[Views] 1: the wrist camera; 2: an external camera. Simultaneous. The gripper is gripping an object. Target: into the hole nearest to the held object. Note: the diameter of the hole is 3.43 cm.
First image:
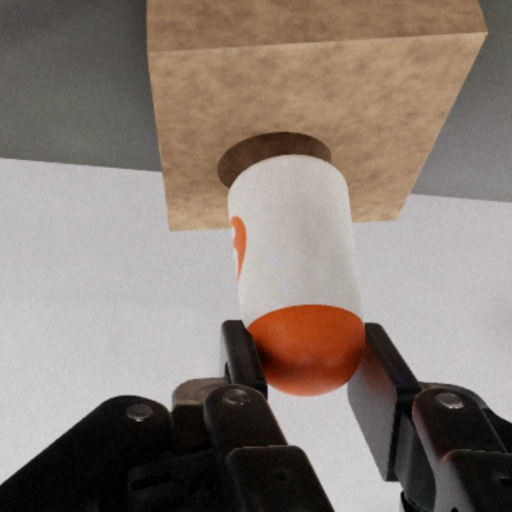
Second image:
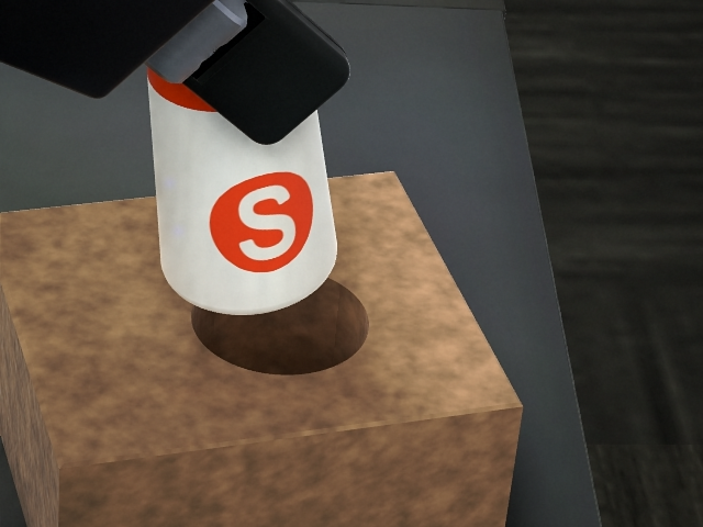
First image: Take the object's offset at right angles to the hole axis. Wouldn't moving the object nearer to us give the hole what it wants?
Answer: No
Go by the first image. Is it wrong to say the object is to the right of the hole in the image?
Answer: No
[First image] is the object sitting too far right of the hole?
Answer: yes
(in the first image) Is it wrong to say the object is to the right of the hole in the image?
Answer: No
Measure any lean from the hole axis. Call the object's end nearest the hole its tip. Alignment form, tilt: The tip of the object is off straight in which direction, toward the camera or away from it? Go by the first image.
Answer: The tip is off straight by 9° away from the camera.
